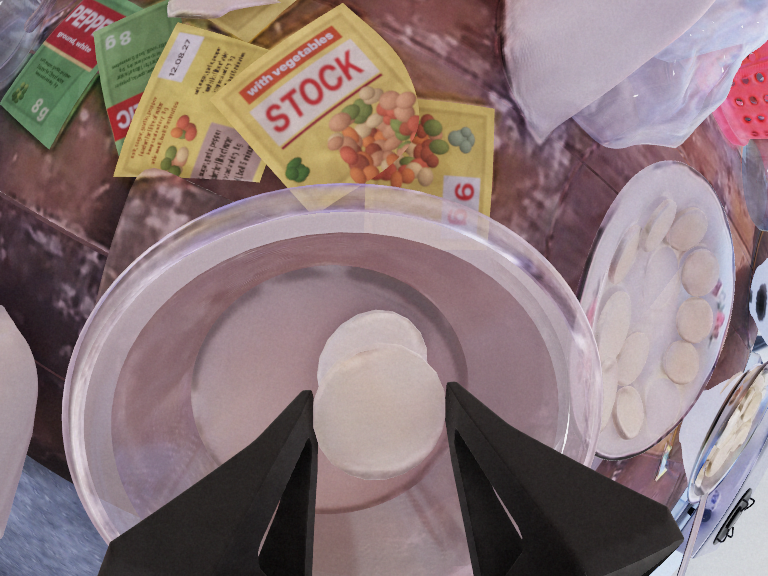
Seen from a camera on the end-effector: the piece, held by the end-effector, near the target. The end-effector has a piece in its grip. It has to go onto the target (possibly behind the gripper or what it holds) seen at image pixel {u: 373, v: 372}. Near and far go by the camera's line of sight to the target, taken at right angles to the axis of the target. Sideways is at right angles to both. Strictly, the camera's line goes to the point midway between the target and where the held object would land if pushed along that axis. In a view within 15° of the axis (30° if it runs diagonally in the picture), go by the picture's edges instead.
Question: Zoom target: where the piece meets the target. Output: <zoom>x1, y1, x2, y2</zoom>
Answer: <zoom>230, 240, 540, 550</zoom>
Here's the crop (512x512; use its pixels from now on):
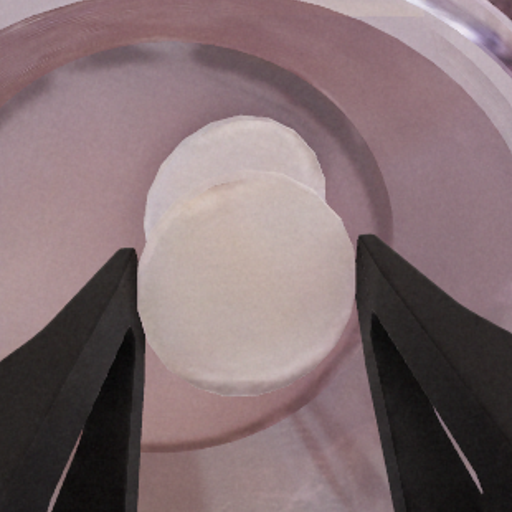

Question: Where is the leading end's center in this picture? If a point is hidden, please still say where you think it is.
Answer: (247, 286)

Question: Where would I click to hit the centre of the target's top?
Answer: (237, 219)

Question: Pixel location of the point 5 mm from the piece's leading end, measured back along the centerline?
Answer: (253, 298)

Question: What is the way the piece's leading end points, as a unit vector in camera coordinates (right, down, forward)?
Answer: [-0.22, -0.15, 0.96]

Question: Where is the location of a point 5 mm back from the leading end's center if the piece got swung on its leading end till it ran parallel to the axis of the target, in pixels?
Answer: (253, 298)

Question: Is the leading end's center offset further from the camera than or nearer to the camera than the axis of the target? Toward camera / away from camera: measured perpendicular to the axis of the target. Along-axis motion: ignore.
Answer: Nearer

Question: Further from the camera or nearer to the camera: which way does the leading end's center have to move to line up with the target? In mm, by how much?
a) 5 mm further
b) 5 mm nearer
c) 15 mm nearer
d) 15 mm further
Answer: a

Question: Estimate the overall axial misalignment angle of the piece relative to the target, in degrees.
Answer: 1 degree
